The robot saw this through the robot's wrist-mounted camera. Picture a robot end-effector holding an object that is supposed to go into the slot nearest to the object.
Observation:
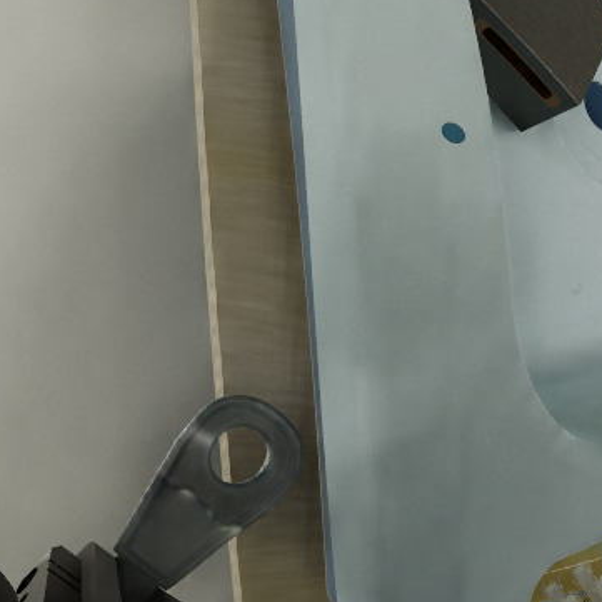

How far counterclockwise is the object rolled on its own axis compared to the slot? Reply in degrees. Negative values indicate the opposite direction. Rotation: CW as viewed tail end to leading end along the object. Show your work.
Across its leading end, its midline runs from (252, 390) to (303, 431)
Matched to the slot, that would run from (254, 390) to (302, 431)
So it's rolled about 9° counterclockwise
So: 9
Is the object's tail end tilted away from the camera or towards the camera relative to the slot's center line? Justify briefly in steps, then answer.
If it were straight, the object would be seen about 86° from end-on
It's seen about 81° from end-on
Its tail end leans 86 - 81 = 5° towards the camera, so its leading end points away from the camera
So: towards
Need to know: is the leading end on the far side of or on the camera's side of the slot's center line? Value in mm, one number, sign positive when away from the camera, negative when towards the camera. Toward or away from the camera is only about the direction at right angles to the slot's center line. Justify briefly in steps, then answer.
Leading end at (278, 411), slot at (518, 63)
Gap along the axis ≈ 106.0 mm
Pushed straight in, it lands at (510, 81)
Its miss has a component of 19.1 px away from the camera
Scale that way ≈ 2.48 px/mm
Offset = 19.1 / 2.48 = 7.7 mm
So: 7.7
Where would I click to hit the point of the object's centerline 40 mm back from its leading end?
(154, 558)
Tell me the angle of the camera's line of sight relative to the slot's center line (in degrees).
45 deg
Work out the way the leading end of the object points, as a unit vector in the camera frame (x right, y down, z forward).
[0.62, -0.69, 0.36]
